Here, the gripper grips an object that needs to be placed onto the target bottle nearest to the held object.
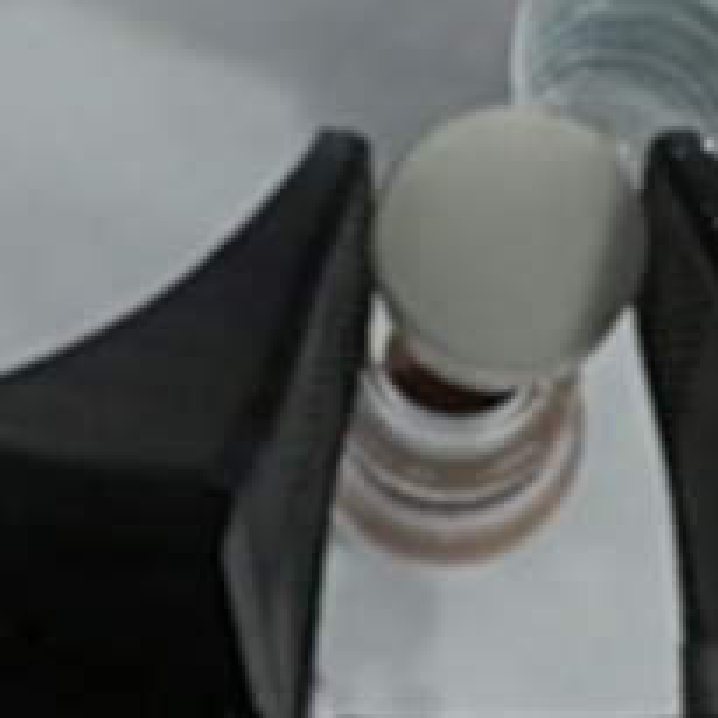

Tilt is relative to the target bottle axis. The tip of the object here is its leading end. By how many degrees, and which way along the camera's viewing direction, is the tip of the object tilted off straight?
3° away from the camera

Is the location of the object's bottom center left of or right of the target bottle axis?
right

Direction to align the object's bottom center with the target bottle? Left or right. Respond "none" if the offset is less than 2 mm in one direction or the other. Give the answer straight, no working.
left

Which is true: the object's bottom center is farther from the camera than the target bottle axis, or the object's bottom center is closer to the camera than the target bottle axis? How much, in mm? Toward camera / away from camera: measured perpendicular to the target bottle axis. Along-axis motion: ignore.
9.4 mm farther

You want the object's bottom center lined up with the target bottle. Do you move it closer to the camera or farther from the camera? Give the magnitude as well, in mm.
9.4 mm closer

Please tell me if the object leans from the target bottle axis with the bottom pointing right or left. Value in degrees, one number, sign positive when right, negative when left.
+1
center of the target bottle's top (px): [459, 335]
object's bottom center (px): [504, 264]
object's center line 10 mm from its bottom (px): [507, 244]
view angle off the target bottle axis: 13°

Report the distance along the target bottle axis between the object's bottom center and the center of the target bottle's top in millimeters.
Unclear when looking along the axis: probably 0 to 8 mm. A look from the side would help.
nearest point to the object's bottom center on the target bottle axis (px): [459, 331]
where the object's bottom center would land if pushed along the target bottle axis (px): [503, 270]
